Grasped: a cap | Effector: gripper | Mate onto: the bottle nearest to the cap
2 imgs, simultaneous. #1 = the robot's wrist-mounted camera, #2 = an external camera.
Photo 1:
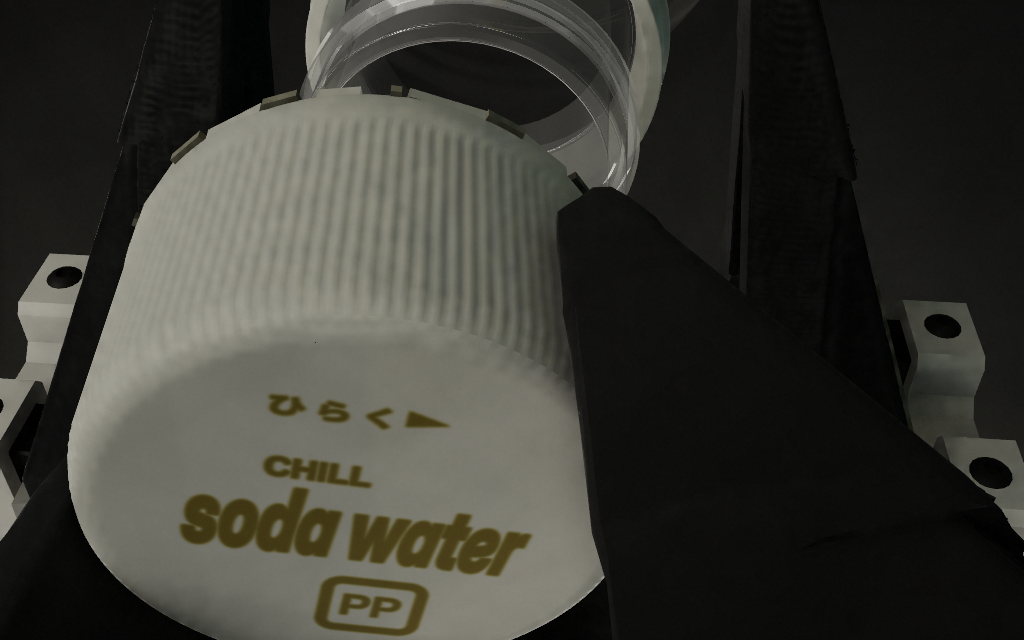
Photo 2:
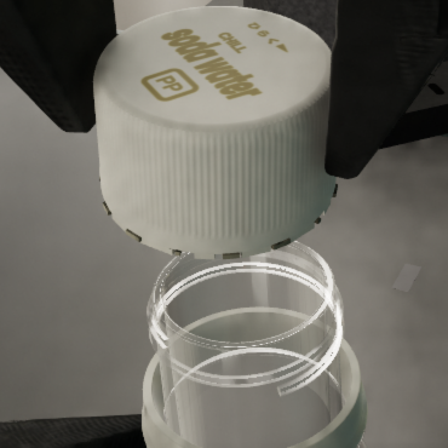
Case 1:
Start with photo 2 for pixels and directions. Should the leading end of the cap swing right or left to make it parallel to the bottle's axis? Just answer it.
right
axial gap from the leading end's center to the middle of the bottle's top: 15 mm
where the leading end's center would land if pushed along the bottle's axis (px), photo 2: (227, 272)
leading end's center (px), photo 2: (218, 180)

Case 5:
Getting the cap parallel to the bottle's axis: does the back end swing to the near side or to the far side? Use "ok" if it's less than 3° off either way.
far side

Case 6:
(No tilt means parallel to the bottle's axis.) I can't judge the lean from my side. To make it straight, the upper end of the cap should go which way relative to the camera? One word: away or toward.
away

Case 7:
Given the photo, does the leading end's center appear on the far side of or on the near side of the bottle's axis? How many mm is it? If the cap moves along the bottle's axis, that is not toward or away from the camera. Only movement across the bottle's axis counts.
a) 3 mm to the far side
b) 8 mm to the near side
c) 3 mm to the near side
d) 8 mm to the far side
a
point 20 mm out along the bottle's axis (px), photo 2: (231, 157)
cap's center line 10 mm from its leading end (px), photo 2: (217, 117)
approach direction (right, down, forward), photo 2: [0.07, 0.89, 0.44]
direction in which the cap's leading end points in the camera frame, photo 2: [0.00, 0.85, 0.53]
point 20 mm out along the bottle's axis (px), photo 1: (424, 360)
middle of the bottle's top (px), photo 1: (461, 176)
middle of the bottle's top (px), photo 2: (243, 286)
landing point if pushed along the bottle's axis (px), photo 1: (411, 166)
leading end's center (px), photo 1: (378, 292)

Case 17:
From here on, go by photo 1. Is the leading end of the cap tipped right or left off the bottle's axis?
left

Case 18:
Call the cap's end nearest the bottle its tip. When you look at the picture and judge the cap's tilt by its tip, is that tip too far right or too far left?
The tip is too far left.
